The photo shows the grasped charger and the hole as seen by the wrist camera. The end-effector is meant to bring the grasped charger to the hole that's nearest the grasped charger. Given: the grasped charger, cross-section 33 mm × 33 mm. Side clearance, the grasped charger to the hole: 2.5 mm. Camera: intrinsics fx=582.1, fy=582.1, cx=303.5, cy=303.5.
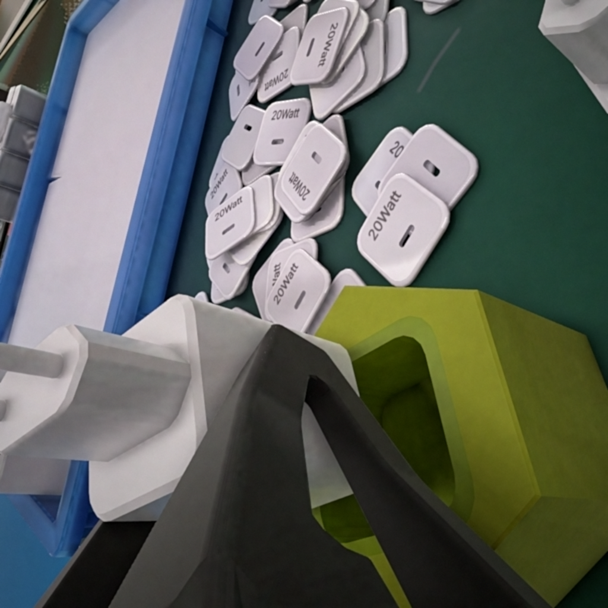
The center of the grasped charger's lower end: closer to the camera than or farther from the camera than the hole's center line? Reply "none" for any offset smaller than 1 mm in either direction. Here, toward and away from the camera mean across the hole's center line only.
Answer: Farther
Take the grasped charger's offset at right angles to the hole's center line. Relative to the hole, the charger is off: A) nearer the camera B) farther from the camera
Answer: B
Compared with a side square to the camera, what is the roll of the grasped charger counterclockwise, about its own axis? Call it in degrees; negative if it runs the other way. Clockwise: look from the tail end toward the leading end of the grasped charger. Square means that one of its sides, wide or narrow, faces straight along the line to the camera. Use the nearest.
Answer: 25
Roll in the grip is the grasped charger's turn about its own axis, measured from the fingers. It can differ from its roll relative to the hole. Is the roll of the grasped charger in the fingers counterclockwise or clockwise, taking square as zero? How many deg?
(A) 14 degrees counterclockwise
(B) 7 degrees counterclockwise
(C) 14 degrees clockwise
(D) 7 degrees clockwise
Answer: C
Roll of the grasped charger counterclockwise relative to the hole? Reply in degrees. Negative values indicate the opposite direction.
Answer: 2
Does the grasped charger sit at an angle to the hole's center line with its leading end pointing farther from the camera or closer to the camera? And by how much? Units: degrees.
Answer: Farther, 8 degrees
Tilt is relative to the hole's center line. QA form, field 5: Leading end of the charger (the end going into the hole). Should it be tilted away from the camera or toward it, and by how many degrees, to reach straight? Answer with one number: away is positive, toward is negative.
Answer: -8°
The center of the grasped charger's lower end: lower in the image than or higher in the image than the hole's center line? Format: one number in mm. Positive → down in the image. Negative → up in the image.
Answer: 0.0
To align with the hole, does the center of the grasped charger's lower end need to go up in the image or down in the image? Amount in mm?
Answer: 0.0 mm
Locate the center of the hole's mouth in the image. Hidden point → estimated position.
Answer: [370, 439]
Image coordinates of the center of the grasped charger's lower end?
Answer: [306, 430]
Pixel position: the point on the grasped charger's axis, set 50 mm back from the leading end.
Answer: [103, 401]
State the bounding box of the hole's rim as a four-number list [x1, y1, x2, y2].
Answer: [304, 324, 463, 548]
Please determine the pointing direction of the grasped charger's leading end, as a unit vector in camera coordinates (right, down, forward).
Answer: [0.67, 0.25, 0.70]
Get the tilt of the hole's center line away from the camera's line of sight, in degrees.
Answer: 44 degrees
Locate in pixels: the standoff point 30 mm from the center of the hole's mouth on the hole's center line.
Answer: [257, 424]
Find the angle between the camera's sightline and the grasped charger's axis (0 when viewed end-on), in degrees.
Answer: 42 degrees
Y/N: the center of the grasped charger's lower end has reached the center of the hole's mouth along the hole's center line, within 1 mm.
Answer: No
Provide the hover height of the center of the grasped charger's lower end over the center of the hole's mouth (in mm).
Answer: 7.8 mm
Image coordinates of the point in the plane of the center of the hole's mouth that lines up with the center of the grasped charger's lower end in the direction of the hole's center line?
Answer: [332, 434]
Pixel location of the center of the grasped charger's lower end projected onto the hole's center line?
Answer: [344, 435]
